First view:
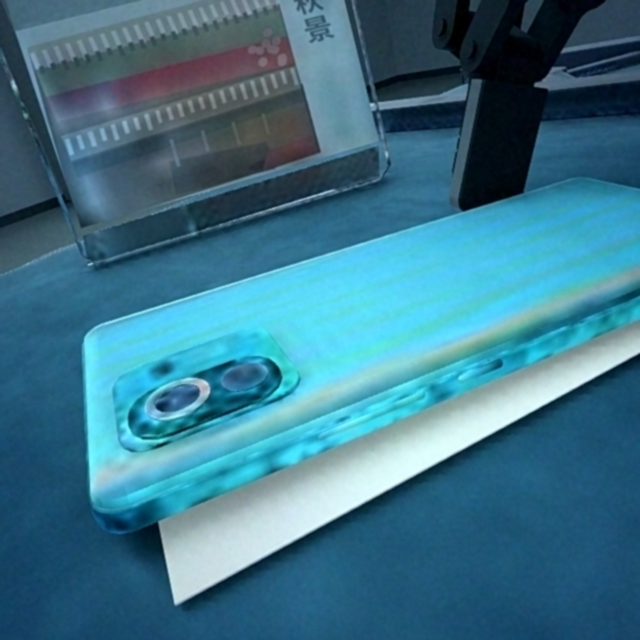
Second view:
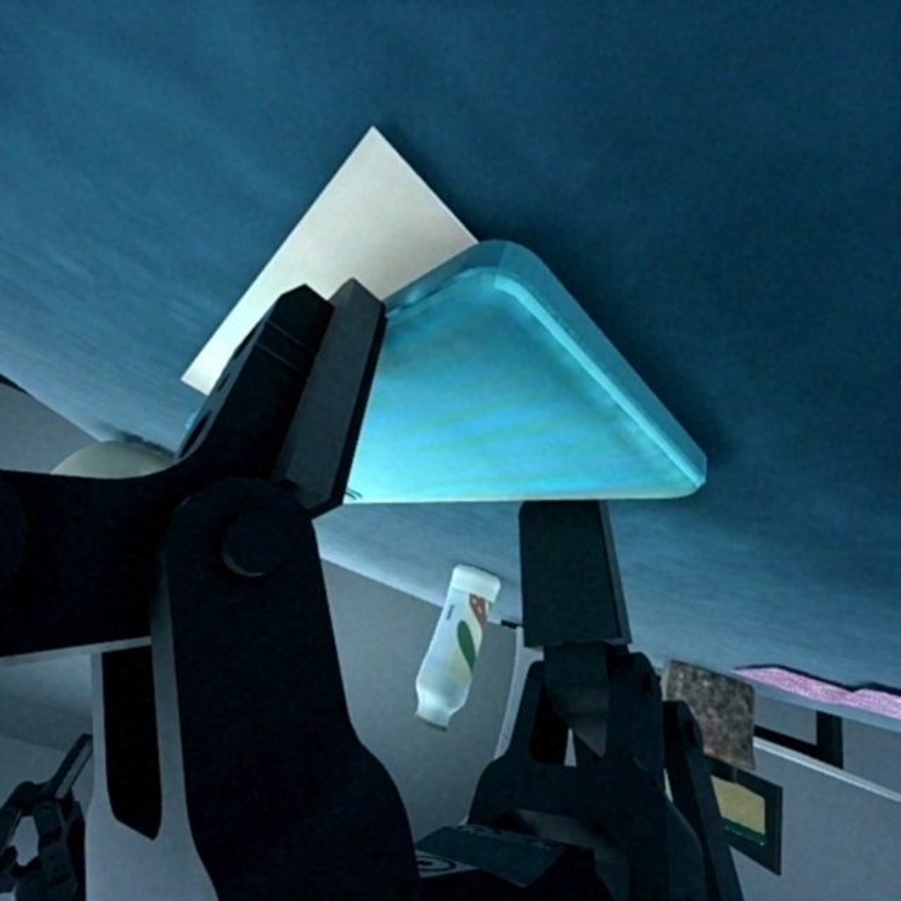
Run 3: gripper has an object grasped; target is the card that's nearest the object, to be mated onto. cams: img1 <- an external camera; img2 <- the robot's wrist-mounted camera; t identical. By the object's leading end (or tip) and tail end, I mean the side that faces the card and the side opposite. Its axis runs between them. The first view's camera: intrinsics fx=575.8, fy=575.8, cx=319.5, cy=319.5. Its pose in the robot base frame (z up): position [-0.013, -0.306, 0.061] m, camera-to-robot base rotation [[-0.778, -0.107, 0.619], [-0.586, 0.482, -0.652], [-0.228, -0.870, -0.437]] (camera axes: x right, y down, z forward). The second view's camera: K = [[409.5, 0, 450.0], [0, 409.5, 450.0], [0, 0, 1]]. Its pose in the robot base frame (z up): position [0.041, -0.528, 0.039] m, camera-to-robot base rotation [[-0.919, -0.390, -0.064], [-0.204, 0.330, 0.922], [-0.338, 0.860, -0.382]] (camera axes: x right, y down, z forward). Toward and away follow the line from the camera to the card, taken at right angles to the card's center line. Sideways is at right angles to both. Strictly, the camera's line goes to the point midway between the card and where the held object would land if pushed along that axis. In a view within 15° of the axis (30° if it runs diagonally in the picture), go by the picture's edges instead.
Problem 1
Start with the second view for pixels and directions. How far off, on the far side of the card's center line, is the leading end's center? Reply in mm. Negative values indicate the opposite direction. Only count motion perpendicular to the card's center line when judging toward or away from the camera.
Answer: 0
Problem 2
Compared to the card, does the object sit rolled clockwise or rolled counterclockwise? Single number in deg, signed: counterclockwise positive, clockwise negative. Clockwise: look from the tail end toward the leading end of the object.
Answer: -2
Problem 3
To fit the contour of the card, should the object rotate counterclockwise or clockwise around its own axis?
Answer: counterclockwise
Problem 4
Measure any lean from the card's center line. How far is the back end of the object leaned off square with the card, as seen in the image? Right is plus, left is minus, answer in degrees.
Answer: 3°
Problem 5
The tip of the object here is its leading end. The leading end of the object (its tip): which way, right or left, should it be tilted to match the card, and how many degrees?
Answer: Right, 3°
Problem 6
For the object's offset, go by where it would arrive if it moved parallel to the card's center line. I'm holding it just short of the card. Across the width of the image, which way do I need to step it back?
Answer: To the left.
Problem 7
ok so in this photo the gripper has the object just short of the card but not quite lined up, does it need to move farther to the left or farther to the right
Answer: farther to the left
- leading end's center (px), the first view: (416, 307)
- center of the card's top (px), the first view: (417, 321)
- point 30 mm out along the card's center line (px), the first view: (397, 206)
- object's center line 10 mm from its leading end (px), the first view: (412, 270)
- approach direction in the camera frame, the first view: [0.23, 0.87, 0.44]
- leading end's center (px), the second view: (369, 432)
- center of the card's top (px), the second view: (373, 419)
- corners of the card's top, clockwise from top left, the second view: (348, 73), (697, 486), (378, 493), (178, 379)
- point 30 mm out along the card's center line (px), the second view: (327, 511)
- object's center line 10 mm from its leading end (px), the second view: (357, 462)
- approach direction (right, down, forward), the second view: [0.34, -0.86, 0.38]
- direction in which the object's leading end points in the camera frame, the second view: [0.28, -0.88, 0.38]
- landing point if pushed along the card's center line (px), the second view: (375, 420)
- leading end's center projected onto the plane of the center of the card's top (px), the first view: (419, 321)
